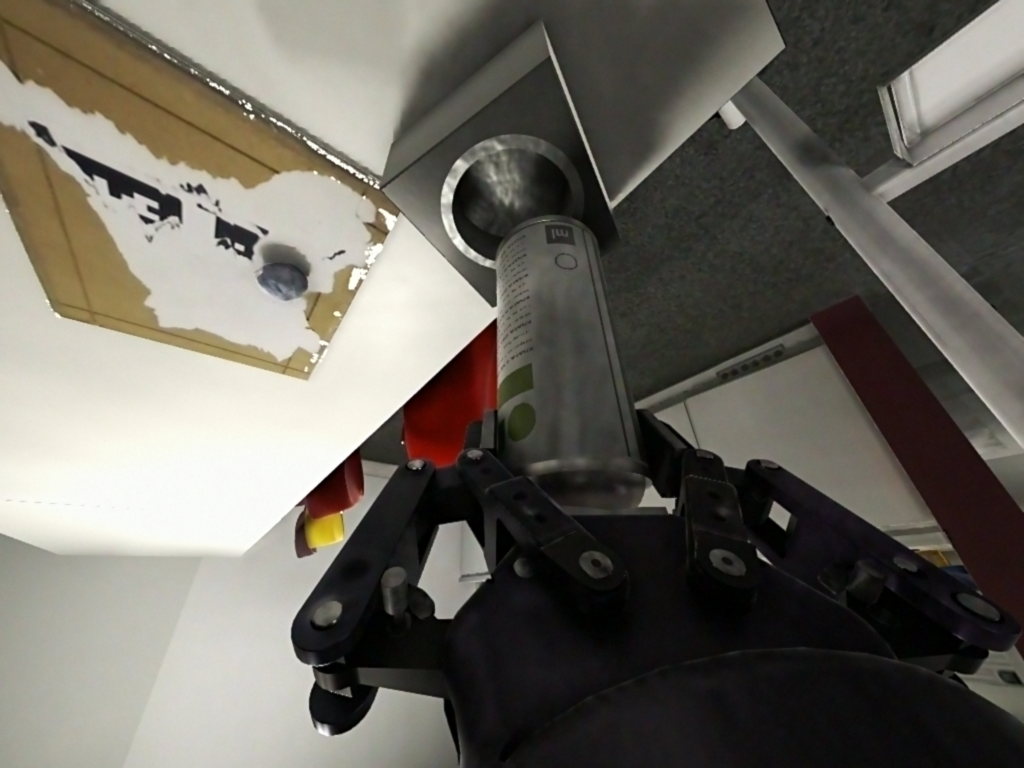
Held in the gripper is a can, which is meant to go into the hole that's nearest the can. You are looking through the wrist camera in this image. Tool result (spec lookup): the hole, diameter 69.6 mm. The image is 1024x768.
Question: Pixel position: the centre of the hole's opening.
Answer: (512, 214)
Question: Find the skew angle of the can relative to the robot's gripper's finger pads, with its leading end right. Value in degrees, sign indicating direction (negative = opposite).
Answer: -1
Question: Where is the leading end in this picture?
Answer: (546, 262)
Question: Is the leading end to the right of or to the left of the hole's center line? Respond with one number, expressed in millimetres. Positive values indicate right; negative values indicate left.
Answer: 17.5
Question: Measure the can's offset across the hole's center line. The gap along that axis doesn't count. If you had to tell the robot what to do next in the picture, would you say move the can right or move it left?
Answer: I'd say move it left.
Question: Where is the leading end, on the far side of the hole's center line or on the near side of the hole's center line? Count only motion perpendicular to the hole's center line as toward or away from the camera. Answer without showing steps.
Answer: far side
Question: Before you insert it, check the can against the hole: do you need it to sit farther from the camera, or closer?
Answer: Closer
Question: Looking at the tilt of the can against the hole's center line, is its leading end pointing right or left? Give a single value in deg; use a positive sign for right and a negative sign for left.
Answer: 1
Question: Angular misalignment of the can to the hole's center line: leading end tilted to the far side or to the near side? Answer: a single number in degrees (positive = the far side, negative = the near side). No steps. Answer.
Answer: 0
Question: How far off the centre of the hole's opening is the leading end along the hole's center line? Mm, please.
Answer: 9.1 mm
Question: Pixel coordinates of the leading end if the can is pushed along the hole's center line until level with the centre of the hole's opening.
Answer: (545, 253)
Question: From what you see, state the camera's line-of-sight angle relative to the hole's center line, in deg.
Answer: 33
